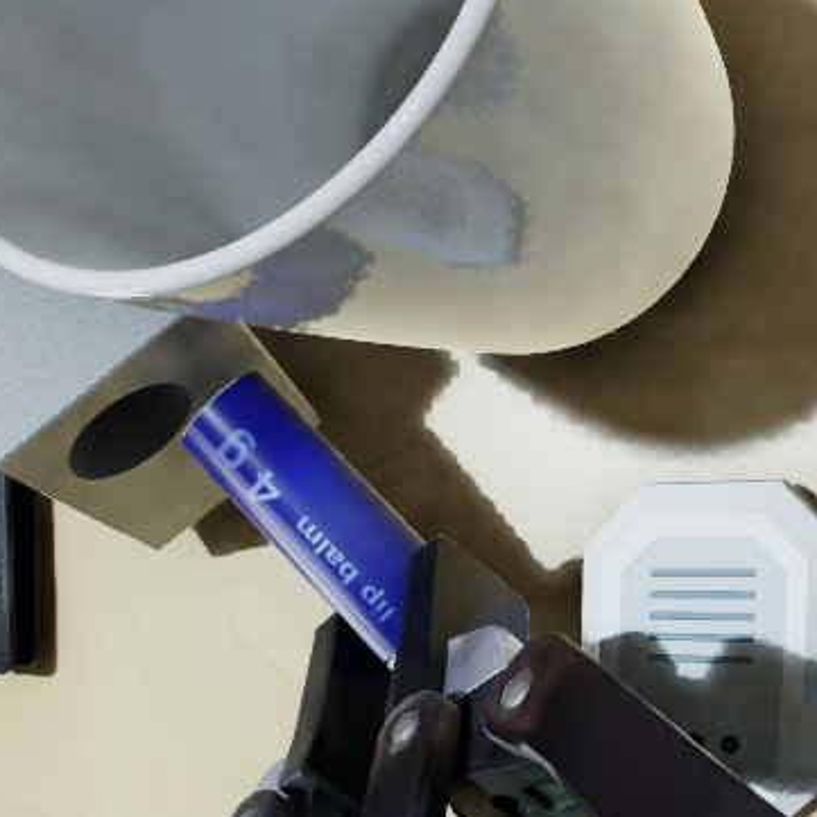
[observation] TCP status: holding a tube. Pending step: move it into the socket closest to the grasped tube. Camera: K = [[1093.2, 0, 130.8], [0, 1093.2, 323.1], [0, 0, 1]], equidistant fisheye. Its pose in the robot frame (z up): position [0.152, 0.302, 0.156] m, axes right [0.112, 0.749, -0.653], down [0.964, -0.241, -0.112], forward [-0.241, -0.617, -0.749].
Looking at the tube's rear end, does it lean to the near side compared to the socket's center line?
no
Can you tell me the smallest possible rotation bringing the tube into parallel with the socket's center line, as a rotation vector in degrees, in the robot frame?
[8, -12, -1]
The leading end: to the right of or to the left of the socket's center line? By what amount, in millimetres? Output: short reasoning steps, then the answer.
Leading end at [219, 407], socket at [131, 432]
Gap along the axis ≈ 3.9 mm
Pushed straight in, it lands at [208, 391]
Its miss has a component of 86.4 px right
Scale that way ≈ 5.67 px/mm
Offset = 86.4 / 5.67 = 15.2 mm
=> right, 15.2 mm
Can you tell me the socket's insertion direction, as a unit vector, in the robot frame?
[-0.84, -0.54, 0.00]
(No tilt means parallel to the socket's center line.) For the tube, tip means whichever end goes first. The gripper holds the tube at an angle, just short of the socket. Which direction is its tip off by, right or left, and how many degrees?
Left, 7 degrees
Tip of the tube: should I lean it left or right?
Right.
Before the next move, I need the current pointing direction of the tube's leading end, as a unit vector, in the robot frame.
[-0.81, -0.53, 0.24]
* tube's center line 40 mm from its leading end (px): [376, 573]
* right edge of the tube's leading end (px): [259, 371]
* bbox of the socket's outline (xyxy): [68, 382, 191, 479]
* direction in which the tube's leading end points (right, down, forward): [-0.65, -0.68, 0.34]
